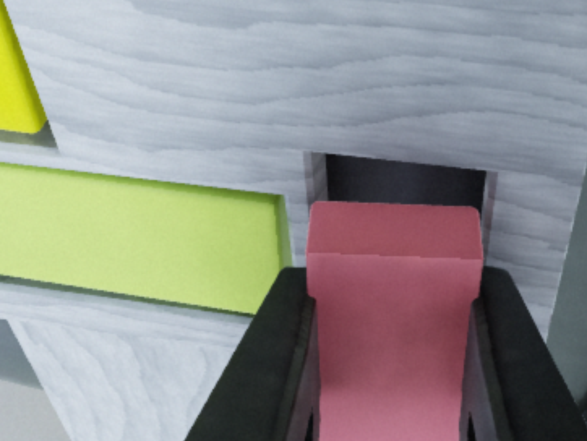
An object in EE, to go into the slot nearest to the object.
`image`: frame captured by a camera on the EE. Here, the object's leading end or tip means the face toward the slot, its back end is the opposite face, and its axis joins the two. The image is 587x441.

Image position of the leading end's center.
[390, 317]

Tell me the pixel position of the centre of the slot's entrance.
[396, 274]

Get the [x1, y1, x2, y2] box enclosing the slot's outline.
[305, 152, 494, 371]

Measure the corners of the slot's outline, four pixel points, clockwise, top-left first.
[305, 152], [494, 173], [469, 371], [323, 350]

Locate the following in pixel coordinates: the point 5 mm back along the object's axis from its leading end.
[389, 353]

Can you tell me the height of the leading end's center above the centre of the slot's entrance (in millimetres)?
6.0

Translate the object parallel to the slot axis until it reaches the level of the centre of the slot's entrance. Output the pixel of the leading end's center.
[395, 274]

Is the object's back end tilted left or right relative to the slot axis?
right

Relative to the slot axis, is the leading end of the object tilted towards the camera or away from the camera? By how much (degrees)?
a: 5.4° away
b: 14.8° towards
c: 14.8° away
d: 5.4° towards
a

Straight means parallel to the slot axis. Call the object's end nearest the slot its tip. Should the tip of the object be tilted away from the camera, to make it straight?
No

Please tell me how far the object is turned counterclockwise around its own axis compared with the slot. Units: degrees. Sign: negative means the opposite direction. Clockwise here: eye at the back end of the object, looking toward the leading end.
-0.8

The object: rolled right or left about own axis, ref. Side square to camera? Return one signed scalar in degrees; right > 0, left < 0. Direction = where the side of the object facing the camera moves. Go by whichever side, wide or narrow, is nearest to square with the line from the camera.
0.9
